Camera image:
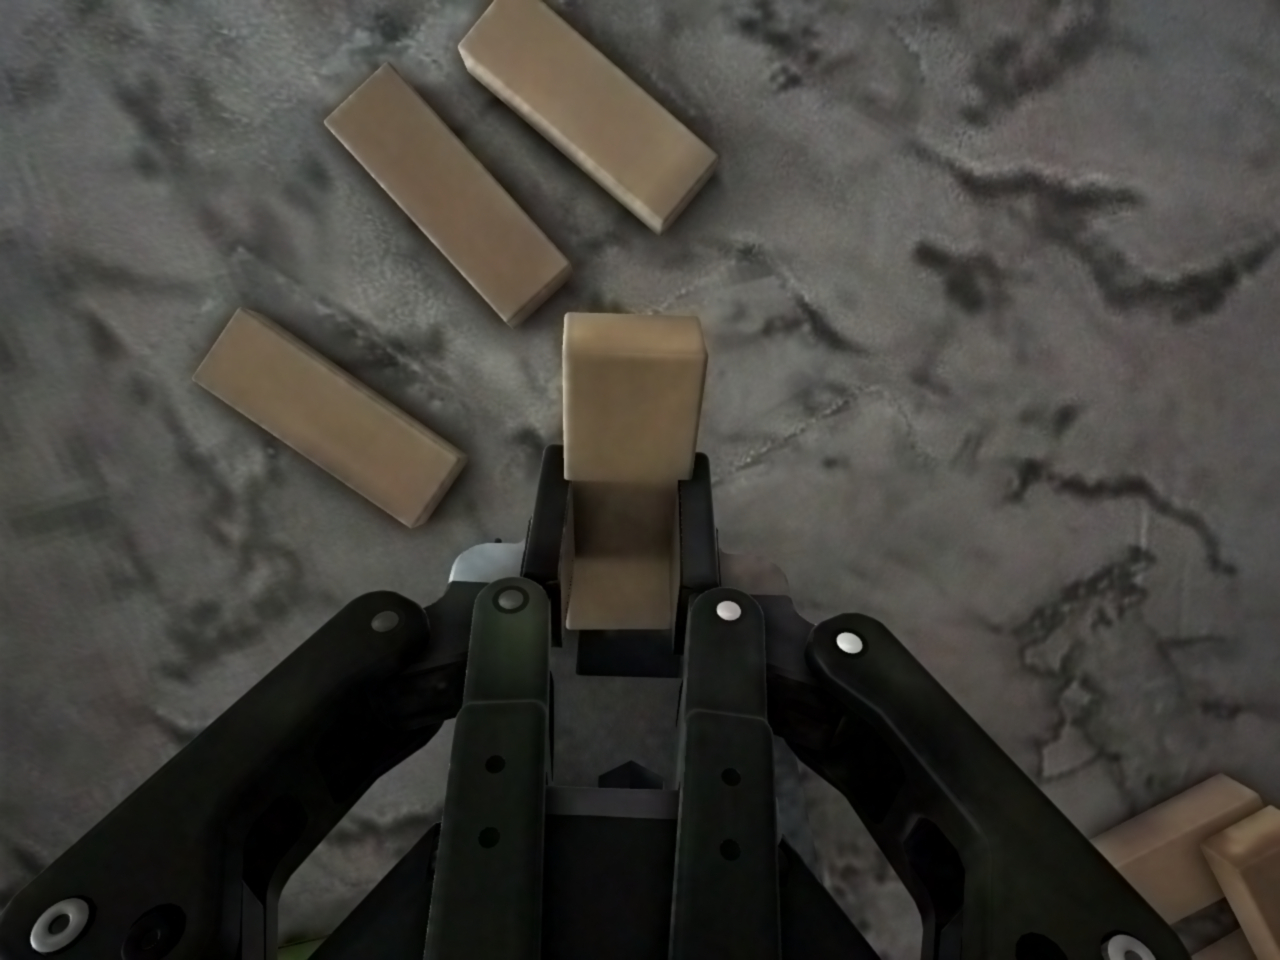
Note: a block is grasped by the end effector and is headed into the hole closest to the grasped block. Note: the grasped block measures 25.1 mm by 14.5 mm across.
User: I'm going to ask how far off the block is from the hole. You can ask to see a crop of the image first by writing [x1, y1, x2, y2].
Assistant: [200, 160, 840, 800]
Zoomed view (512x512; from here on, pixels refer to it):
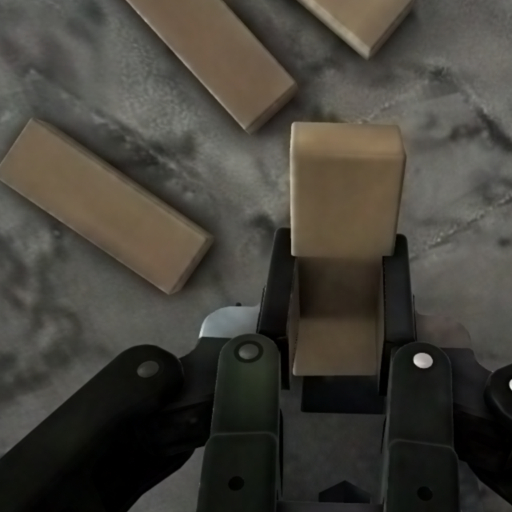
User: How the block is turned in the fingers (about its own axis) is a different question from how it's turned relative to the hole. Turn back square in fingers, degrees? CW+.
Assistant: +4°
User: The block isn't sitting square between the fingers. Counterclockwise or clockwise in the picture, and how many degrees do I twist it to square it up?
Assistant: Clockwise, 4°
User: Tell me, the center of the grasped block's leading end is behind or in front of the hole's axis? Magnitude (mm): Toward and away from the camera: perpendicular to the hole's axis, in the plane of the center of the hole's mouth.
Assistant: Behind, 7.2 mm
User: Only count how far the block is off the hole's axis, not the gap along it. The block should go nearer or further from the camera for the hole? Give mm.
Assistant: Nearer, 7.2 mm.
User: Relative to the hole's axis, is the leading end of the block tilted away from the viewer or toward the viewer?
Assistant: Away
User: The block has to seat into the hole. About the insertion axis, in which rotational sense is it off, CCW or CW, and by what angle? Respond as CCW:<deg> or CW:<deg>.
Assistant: CCW:3
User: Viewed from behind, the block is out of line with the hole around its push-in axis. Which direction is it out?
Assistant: Counterclockwise
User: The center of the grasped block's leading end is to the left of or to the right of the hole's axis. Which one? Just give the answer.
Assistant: Left
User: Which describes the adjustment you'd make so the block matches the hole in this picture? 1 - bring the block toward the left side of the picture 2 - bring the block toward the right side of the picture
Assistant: 2
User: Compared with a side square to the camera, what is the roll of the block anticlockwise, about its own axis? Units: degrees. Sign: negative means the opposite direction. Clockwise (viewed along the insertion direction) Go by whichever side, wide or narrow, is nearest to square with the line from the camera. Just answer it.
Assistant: 4
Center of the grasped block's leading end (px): (334, 357)
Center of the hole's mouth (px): (345, 393)
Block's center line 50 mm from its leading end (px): (342, 227)
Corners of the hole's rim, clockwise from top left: (303, 373), (386, 375), (389, 414), (300, 412)
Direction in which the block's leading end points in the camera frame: [-0.06, 0.76, 0.65]
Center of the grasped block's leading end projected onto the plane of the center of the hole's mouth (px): (334, 375)
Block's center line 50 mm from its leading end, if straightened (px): (341, 216)
